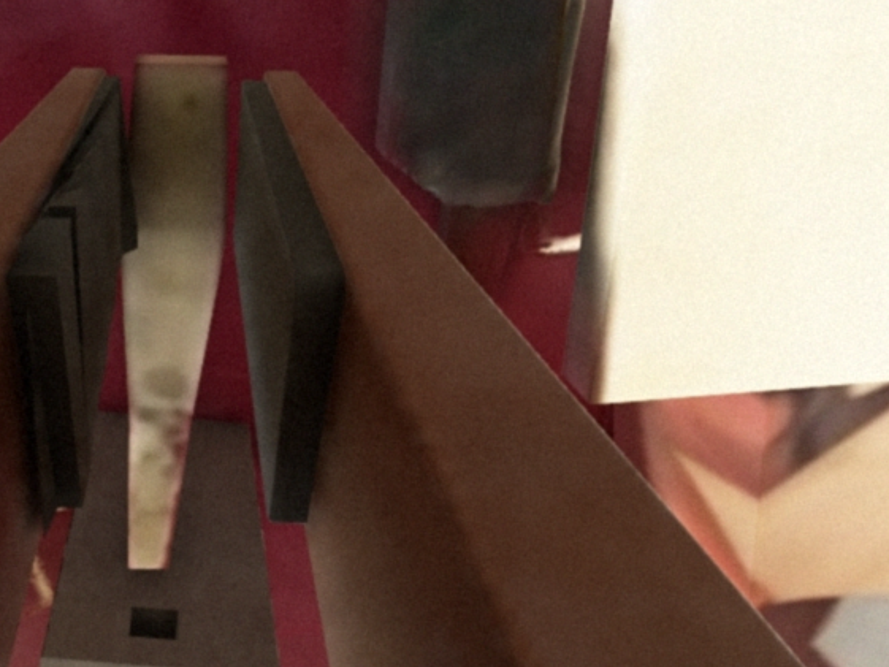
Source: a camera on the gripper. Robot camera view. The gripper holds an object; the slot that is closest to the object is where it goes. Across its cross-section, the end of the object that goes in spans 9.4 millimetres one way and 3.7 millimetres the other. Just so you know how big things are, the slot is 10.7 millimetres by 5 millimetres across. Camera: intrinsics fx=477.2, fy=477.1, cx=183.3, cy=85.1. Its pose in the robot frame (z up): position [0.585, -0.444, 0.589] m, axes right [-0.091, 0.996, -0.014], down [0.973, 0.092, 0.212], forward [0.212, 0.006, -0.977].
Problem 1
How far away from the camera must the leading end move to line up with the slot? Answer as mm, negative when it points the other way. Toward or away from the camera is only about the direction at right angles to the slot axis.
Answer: -2.6

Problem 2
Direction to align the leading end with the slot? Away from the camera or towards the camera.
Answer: Towards

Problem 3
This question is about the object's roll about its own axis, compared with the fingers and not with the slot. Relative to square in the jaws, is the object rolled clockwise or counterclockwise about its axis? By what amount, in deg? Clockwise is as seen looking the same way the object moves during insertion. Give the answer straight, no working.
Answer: Counterclockwise, 1 degree

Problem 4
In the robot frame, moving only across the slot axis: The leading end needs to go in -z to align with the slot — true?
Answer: No

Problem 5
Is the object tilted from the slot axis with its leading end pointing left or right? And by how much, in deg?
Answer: Right, 1 degree

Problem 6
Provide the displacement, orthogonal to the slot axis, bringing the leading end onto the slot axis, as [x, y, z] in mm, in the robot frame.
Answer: [0.0, 2.6, 2.8]

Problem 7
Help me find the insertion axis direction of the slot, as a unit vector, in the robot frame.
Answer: [1.00, 0.00, 0.00]

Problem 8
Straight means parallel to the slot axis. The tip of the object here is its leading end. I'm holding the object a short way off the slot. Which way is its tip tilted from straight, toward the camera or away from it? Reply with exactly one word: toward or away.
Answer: away

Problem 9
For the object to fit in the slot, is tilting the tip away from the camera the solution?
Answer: No

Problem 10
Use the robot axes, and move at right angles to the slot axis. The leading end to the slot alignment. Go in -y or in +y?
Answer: +y

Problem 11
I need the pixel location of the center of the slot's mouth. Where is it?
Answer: (154, 623)

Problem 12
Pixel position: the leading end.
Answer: (148, 557)

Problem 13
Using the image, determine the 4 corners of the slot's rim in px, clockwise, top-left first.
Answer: (131, 606), (178, 610), (178, 640), (128, 636)

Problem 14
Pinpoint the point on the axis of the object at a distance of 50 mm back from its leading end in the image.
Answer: (159, 398)

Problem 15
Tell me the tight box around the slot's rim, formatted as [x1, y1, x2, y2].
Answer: [128, 606, 178, 640]

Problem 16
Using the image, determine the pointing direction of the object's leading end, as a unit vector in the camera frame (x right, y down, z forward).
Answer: [-0.06, 0.94, 0.35]

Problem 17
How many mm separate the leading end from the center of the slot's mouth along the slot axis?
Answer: 14.4 mm

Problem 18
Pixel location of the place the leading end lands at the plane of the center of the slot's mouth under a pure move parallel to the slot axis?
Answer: (144, 606)

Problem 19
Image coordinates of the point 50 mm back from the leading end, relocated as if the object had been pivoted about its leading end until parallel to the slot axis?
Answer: (168, 366)
